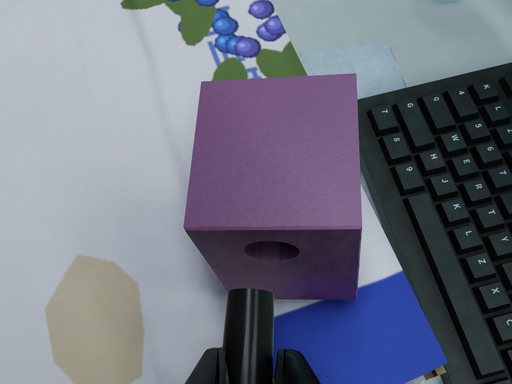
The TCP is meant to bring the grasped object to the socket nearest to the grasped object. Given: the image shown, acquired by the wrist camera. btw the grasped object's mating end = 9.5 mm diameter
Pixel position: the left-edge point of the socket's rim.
(243, 249)
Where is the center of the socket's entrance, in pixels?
(271, 251)
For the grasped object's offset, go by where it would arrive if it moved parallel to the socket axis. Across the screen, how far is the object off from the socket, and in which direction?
4 mm to the left
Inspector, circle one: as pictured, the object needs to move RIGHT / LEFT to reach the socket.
Right
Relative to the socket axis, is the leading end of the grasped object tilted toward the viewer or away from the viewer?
toward
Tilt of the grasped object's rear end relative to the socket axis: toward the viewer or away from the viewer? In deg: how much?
away, 2°
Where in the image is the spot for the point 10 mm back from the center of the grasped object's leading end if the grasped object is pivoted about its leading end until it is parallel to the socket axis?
(247, 347)
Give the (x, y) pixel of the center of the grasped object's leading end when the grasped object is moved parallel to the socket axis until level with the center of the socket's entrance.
(253, 250)
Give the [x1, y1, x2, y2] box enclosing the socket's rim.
[243, 241, 299, 260]
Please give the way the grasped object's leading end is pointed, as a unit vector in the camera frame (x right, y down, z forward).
[0.05, -0.91, 0.41]
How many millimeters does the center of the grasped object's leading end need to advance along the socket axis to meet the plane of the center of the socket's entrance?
9 mm
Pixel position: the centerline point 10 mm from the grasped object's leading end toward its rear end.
(247, 348)
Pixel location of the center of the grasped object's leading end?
(250, 294)
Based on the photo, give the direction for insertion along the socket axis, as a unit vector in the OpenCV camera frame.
[0.05, -0.90, 0.44]
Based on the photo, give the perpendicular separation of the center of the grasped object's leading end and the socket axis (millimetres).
4 mm
